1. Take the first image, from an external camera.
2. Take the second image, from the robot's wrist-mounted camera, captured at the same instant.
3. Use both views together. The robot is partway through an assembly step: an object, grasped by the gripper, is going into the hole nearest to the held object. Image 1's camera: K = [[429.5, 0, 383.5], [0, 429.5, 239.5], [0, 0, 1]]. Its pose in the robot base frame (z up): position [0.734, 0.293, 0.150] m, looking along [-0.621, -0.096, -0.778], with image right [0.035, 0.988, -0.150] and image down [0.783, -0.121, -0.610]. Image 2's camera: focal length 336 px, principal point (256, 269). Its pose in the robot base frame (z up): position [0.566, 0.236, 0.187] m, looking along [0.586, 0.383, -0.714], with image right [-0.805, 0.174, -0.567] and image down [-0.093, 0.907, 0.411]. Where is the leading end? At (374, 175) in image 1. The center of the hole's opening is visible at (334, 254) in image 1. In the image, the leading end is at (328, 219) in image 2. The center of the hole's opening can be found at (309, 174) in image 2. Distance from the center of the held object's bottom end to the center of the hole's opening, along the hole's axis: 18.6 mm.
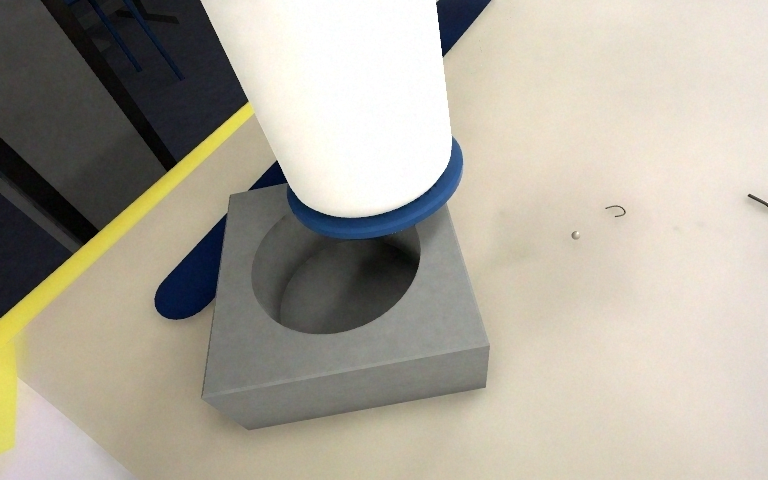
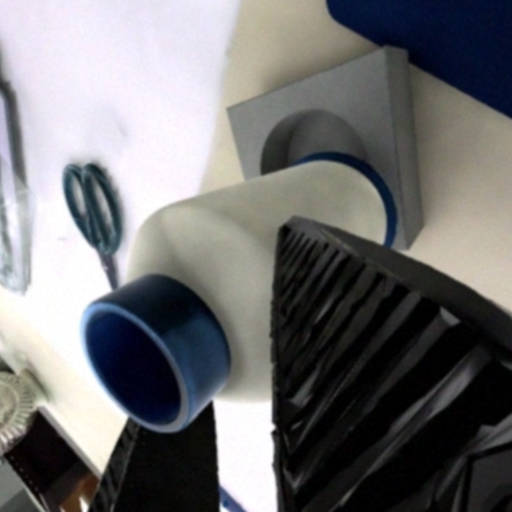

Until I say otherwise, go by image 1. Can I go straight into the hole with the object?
Not yet. Tilt the object's rear end 6° closer to the camera, pivoting on its leading end. Shift the object 20.5 mm left and 12.0 mm closer to the camera. Then push it straight in.
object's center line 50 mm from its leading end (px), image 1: (329, 16)
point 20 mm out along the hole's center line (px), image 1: (319, 216)
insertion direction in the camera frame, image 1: [0.15, 0.61, 0.78]
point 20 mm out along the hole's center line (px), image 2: (289, 183)
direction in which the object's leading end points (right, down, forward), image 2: [0.49, -0.37, 0.79]
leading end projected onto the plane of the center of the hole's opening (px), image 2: (344, 208)
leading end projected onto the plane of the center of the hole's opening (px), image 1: (382, 212)
